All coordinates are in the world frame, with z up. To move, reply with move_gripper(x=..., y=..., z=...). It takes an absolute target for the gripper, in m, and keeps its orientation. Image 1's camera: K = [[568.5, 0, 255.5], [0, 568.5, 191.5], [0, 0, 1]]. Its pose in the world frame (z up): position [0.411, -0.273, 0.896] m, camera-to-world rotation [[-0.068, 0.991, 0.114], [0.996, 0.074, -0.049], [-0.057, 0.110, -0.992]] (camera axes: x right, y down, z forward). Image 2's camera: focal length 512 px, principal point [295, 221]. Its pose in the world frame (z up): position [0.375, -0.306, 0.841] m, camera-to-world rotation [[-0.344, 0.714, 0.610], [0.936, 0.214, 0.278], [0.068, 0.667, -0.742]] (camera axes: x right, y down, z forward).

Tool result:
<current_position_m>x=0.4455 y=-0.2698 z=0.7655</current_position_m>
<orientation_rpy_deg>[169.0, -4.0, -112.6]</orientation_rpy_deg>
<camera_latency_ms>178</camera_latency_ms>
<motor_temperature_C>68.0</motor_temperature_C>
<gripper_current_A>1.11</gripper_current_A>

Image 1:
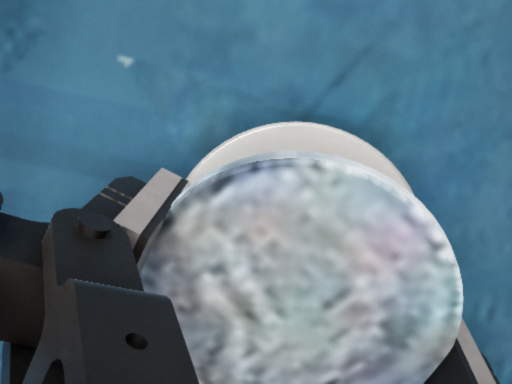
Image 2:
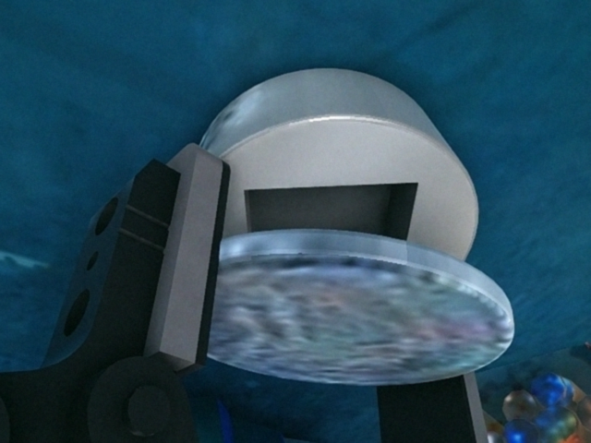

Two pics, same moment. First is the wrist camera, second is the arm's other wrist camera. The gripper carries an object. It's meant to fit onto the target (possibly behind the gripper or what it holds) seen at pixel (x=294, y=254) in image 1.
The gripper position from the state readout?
x=0.4455 y=-0.2698 z=0.7655
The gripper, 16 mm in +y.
move_gripper(x=0.4455, y=-0.2538, z=0.7655)
